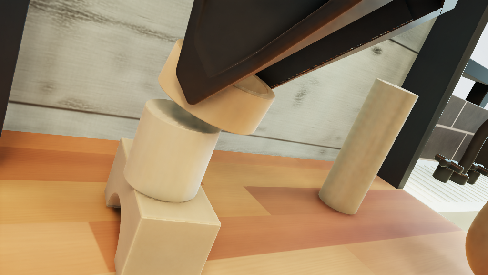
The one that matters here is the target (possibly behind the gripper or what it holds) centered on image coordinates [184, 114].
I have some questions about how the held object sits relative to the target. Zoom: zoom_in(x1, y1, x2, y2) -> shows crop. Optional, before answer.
zoom_in(120, 30, 310, 220)
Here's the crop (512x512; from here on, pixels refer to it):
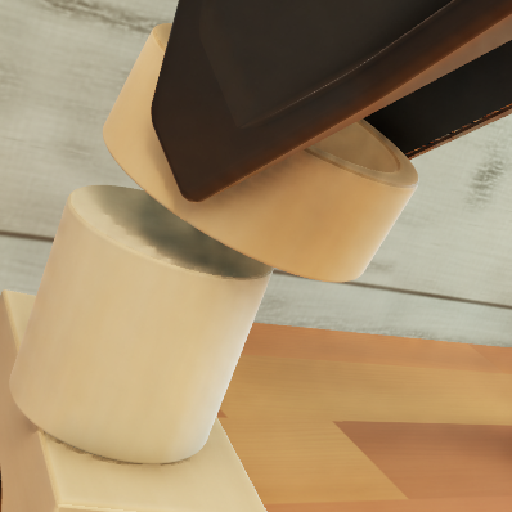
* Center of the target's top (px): [174, 228]
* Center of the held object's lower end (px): [237, 197]
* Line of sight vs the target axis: 73°
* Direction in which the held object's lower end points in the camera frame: [-0.50, 0.81, 0.32]
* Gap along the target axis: 6 mm
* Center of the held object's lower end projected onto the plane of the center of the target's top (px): [222, 236]
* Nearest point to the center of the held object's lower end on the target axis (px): [188, 187]

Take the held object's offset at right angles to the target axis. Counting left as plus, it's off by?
-7 mm

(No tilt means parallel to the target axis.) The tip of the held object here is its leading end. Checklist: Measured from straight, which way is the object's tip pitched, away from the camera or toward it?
The tip is pitched 3° away from the camera.

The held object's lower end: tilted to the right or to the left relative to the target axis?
Left

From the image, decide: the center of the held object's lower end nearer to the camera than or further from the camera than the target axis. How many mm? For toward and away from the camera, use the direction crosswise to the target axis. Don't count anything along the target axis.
4 mm further
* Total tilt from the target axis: 9°
